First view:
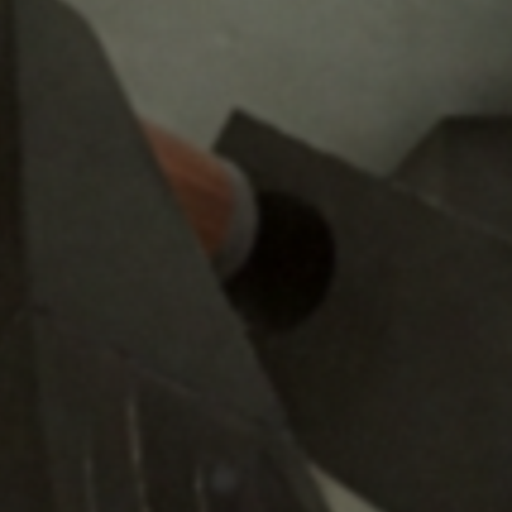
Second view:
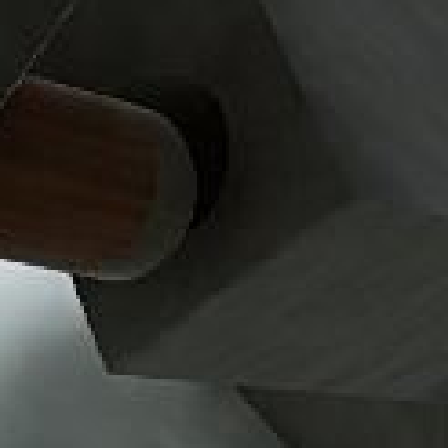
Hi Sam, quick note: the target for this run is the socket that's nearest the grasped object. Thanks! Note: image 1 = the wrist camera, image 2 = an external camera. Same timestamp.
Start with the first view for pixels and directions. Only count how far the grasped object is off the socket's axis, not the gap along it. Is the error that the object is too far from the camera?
Yes
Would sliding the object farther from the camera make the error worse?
Yes
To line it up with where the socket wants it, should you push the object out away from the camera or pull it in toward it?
Pull in
